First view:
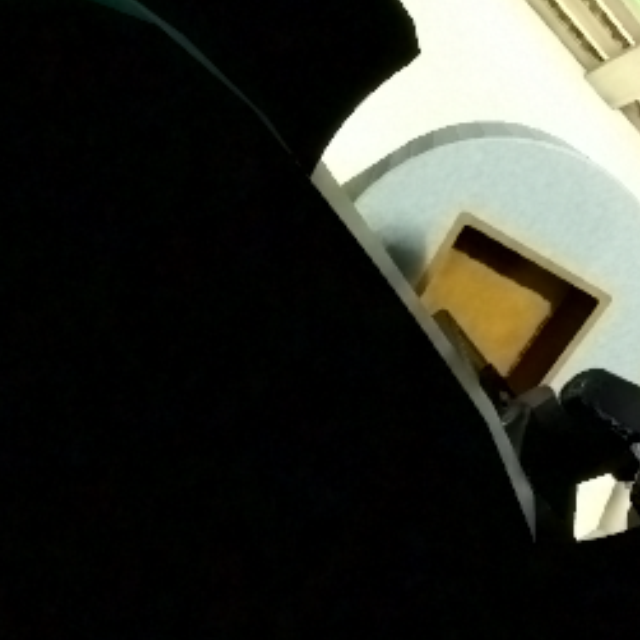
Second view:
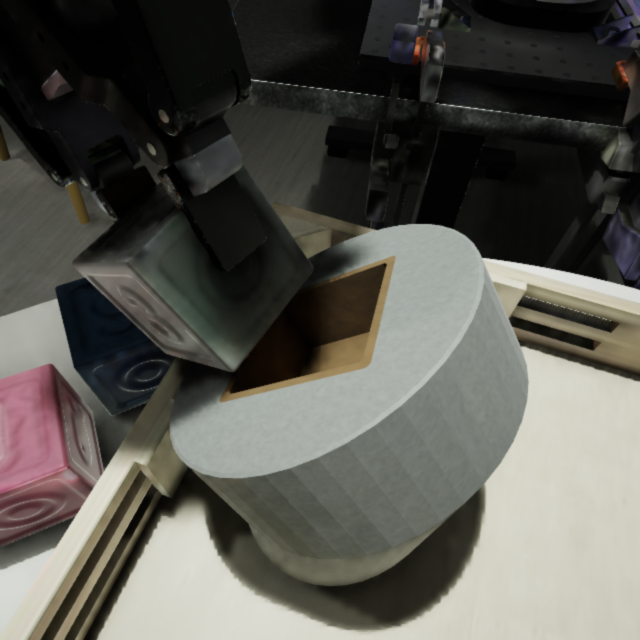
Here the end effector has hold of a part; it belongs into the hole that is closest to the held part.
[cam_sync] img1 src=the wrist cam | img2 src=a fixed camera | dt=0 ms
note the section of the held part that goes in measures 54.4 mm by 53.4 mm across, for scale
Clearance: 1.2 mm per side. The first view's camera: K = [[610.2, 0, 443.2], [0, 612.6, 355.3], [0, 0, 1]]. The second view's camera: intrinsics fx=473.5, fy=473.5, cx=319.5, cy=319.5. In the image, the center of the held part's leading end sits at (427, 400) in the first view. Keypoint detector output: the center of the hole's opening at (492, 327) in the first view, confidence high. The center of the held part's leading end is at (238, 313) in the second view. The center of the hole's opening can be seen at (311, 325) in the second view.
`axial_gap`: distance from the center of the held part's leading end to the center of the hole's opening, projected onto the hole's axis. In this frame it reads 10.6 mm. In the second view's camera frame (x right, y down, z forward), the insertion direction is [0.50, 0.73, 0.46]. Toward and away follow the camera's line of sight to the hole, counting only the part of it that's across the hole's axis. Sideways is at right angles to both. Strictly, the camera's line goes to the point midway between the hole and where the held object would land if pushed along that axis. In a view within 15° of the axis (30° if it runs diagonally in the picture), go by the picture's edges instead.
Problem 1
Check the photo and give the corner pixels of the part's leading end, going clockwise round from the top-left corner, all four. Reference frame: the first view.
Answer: (321, 391), (443, 304), (525, 408), (412, 482)
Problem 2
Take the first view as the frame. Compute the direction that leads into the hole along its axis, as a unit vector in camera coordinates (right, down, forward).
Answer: [-0.02, -0.46, 0.89]
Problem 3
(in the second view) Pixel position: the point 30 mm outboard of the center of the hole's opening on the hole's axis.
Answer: (267, 263)
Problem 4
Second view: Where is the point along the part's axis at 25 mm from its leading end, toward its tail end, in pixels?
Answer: (200, 270)
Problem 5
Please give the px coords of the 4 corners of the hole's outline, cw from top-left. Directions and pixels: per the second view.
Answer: (276, 301), (387, 262), (362, 361), (228, 394)
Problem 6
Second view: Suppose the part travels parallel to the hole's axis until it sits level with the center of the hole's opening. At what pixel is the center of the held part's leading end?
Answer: (253, 332)
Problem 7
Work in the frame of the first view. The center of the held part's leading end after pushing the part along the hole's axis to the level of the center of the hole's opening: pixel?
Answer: (427, 385)
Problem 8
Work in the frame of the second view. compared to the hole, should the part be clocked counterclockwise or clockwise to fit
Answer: counterclockwise
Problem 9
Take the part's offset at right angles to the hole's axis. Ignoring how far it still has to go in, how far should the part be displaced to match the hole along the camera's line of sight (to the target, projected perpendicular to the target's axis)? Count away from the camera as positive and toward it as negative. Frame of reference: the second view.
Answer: -27.5 mm
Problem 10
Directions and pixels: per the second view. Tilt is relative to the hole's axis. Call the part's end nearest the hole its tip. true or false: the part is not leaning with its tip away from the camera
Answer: false
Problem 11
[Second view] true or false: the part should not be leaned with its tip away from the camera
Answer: true
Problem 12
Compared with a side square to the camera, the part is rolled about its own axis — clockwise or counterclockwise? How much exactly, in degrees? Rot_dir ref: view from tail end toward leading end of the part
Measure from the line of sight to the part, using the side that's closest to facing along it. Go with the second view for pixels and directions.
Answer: 22 deg counterclockwise
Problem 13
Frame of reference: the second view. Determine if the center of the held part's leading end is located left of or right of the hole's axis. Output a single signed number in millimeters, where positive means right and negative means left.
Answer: -20.2
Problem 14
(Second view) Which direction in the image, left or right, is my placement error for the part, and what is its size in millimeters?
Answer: Left, 20.2 mm
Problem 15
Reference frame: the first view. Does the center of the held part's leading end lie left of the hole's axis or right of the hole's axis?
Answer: left
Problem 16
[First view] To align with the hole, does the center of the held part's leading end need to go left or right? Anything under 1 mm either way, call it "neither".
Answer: right
